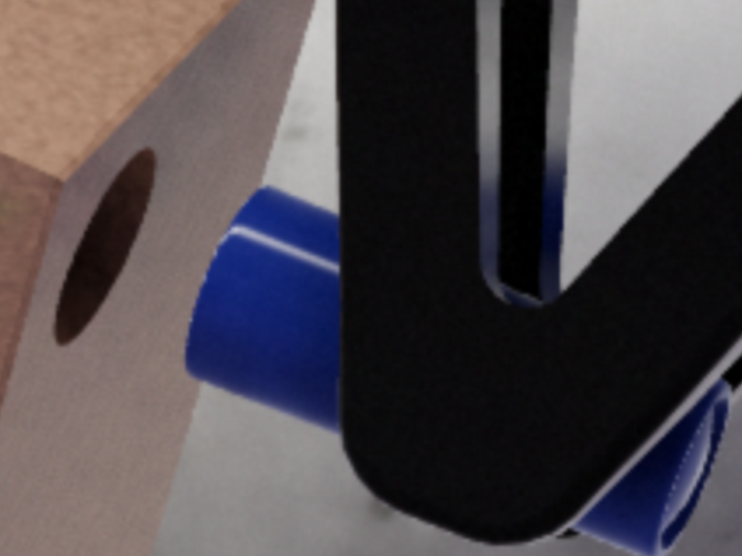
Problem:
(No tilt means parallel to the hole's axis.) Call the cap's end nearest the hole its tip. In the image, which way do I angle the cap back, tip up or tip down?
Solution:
Tip up
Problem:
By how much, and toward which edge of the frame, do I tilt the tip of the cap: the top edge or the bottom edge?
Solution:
2° toward the top edge
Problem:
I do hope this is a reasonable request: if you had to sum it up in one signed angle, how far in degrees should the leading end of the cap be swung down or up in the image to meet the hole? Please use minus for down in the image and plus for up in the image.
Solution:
+2°
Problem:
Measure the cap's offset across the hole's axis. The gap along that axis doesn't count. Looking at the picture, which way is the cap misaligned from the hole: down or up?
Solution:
Up
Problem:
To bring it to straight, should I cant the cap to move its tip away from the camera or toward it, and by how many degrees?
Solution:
Tip toward the camera, 2°
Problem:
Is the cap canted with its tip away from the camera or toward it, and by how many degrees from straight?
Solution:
Tip away from the camera, 2°
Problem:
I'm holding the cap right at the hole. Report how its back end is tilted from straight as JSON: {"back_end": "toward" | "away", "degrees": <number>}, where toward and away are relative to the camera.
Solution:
{"back_end": "toward", "degrees": 2}
